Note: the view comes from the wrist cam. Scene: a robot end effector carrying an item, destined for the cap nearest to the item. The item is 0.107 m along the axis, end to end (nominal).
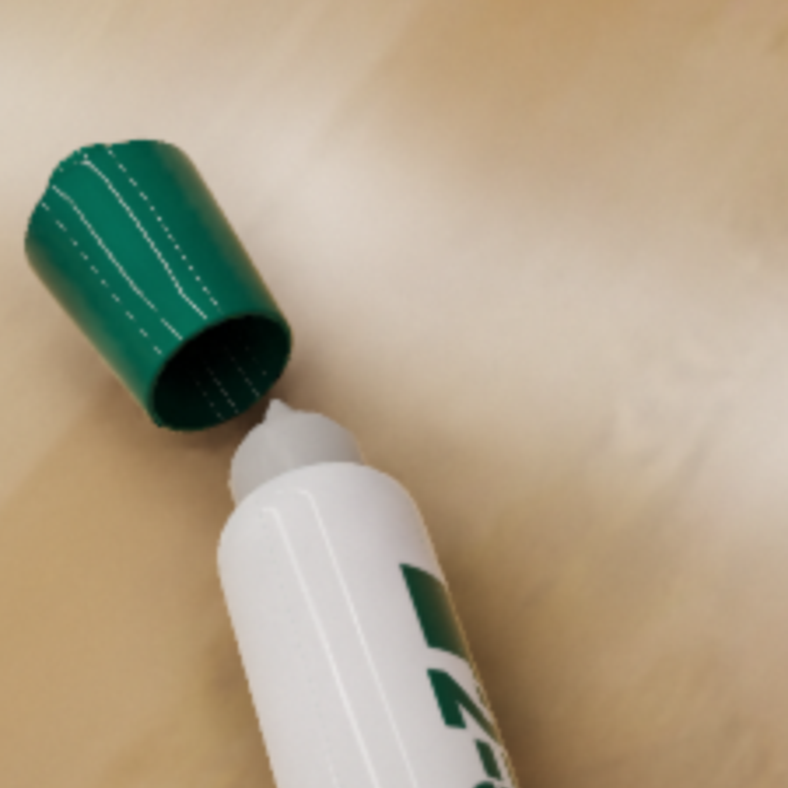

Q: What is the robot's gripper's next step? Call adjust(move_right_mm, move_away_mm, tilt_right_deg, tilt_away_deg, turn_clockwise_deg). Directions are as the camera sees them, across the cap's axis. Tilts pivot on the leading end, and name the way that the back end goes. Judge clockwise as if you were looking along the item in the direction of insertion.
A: adjust(-2.4, -1.3, 13, 12, 0)
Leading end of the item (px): (275, 403)
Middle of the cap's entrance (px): (221, 373)
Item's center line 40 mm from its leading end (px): (389, 762)
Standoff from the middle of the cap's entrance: 5.1 mm
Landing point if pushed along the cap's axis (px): (247, 364)
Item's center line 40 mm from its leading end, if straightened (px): (517, 746)
